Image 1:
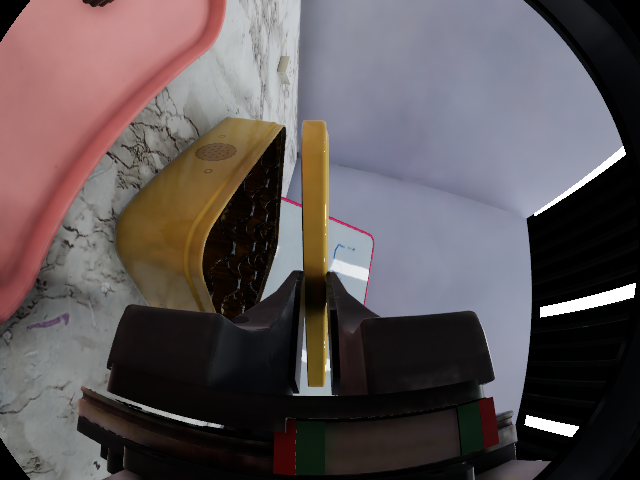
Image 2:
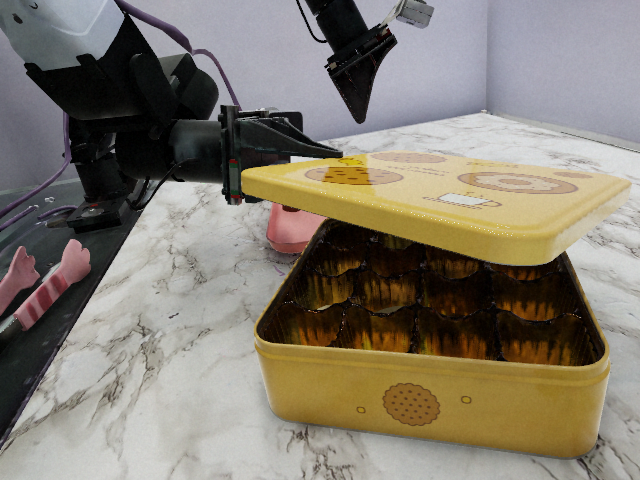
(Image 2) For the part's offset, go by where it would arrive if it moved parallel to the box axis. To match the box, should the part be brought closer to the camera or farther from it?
Closer

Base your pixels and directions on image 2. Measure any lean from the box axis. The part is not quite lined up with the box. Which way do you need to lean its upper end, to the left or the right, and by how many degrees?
To the left, 8°

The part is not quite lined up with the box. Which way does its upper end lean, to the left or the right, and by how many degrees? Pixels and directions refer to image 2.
To the right, 8°

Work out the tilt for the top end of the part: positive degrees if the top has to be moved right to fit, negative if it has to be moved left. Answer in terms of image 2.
-8°

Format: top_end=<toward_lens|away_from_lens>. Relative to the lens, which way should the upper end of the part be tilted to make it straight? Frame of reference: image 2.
top_end=toward_lens

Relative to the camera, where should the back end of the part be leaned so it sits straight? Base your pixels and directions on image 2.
Toward the camera

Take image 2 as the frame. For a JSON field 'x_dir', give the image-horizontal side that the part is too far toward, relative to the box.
right
